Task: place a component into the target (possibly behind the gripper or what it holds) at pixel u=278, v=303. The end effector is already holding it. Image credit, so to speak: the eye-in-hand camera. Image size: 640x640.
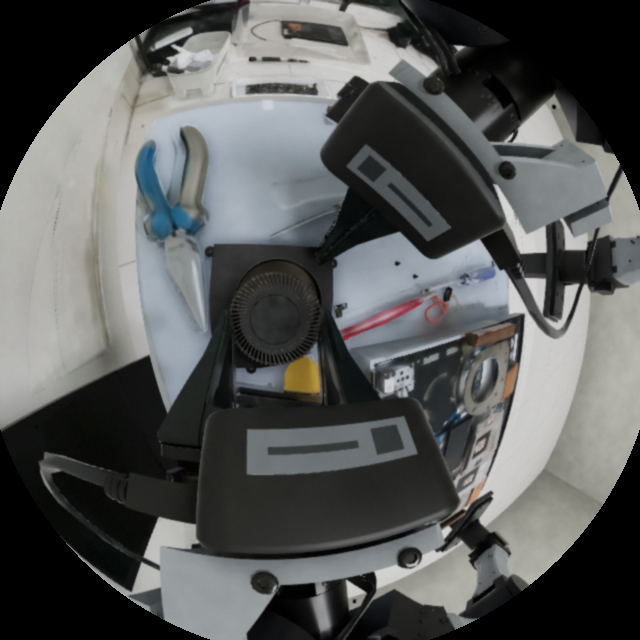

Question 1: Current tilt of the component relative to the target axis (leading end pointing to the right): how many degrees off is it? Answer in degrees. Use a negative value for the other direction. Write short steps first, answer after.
Leading end at (275, 319)
10 mm back along its center line: (274, 320)
If it were straight, that would be at (276, 321)
The difference has a component of 1.9 px to the left
At about 1.69 px/mm, that's 1.9 / 1.69 = 1.1 mm
Its rear end leans asin(1.1 / 10) = 6° that way, so its leading end points to the right
Answer: 6
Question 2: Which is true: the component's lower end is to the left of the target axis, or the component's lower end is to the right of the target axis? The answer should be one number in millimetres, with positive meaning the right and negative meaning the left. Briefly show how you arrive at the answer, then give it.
Leading end at (275, 319), target at (278, 303)
Gap along the axis ≈ 12.8 mm
Pushed straight in, it lands at (273, 316)
Its miss has a component of 5.2 px to the left
Scale that way ≈ 1.46 px/mm
Offset = 5.2 / 1.46 = 3.6 mm
Answer: -3.6
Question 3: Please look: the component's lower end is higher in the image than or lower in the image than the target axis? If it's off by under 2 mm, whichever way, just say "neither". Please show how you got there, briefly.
Leading end at (275, 319), target at (278, 303)
Gap along the axis ≈ 12.8 mm
Pushed straight in, it lands at (273, 316)
Its miss has a component of 13.3 px toward the bottom of the picture
Scale that way ≈ 1.46 px/mm
Offset = 13.3 / 1.46 = 9.1 mm
Answer: lower
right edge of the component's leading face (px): (321, 317)
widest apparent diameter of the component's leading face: 93 px
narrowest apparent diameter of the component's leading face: 92 px
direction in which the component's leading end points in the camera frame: [-0.15, -0.09, 0.98]
